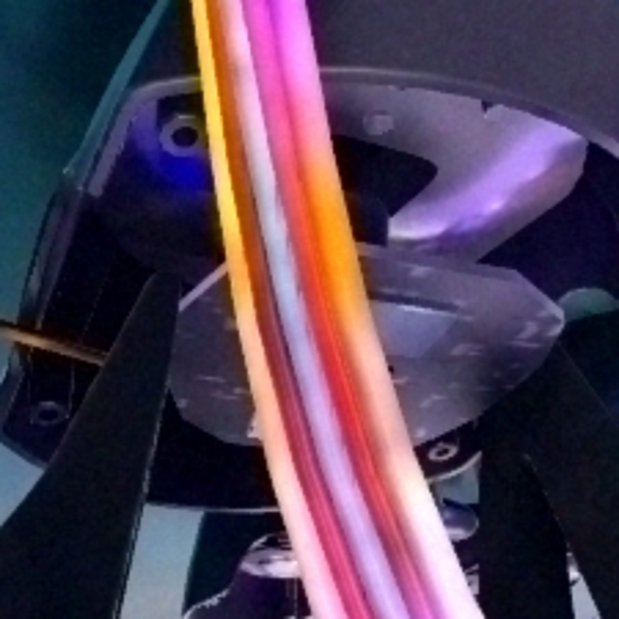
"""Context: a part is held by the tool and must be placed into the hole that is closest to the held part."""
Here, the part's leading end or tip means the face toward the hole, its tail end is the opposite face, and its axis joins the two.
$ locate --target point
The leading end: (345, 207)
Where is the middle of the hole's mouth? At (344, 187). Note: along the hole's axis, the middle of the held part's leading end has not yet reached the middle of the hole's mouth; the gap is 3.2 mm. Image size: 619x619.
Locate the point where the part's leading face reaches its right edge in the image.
(389, 207)
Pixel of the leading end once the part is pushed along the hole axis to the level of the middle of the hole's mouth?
(343, 187)
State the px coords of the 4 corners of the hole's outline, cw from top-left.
(313, 126), (451, 164), (369, 237), (242, 209)
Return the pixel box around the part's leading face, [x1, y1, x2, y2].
[301, 183, 388, 229]
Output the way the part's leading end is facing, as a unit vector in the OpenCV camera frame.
[0.06, -0.87, 0.49]
